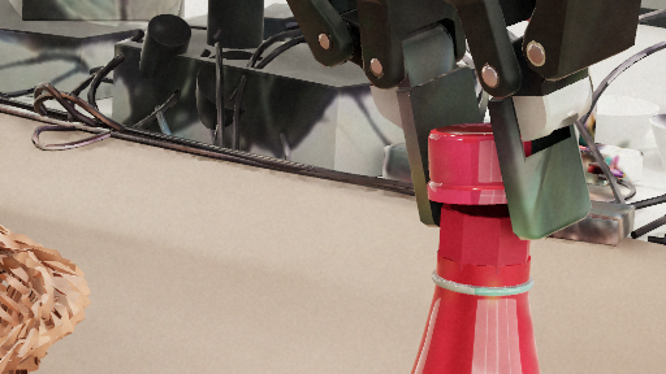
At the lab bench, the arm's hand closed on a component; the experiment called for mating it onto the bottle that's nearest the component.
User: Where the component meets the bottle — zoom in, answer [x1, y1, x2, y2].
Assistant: [400, 70, 580, 250]
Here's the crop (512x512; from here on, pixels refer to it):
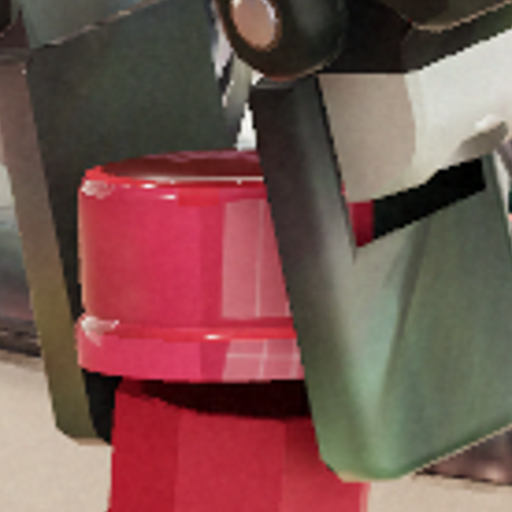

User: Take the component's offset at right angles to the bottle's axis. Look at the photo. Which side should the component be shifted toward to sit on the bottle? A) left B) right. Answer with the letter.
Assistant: B

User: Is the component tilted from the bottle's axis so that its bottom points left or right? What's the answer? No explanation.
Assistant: Right

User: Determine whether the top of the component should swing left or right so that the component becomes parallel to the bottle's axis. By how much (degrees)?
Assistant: Right, 5.0 degrees

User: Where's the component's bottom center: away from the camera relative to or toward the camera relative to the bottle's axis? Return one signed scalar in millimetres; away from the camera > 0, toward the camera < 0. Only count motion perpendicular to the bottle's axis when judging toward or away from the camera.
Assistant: -1.5

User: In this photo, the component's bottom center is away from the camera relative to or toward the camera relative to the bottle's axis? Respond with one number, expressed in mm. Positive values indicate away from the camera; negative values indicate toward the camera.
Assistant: -1.5

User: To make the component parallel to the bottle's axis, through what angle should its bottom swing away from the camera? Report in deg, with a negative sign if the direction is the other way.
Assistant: 4.9

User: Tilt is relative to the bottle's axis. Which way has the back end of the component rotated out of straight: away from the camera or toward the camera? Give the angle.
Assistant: Away from the camera, 4.9°

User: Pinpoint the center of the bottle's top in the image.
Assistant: (246, 390)

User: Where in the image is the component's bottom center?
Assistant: (242, 357)

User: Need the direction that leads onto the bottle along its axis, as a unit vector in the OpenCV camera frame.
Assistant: [-0.05, 0.97, 0.22]

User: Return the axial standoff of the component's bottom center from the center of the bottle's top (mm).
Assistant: 3.3 mm

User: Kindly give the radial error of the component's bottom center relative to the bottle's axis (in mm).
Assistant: 1.6 mm
